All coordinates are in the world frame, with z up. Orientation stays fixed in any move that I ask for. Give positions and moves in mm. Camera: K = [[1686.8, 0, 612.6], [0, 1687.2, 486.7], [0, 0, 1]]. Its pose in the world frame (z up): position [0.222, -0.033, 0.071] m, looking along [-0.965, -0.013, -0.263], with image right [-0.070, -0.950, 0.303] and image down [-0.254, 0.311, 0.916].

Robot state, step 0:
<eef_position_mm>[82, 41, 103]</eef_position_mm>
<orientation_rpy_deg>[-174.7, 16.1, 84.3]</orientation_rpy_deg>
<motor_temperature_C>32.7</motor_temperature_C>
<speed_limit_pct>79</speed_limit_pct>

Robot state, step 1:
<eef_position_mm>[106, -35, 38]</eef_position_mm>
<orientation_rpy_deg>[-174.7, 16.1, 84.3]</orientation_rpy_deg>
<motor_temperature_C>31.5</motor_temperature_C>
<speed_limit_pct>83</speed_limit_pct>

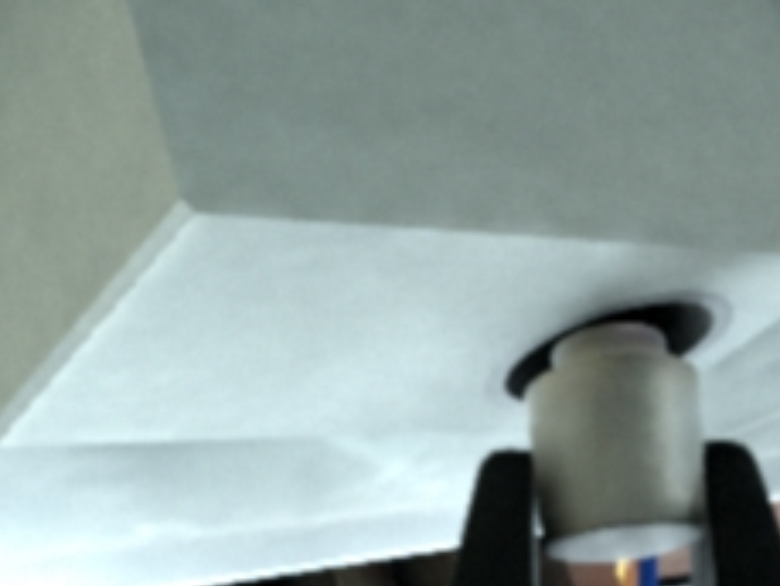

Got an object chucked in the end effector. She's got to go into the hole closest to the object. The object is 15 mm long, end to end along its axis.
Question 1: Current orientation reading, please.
[-174.7, 16.1, 84.3]
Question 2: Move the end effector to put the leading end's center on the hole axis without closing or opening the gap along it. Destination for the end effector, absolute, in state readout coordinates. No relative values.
[100, -35, 38]
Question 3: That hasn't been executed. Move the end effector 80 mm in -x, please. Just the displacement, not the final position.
[-80, 0, 0]
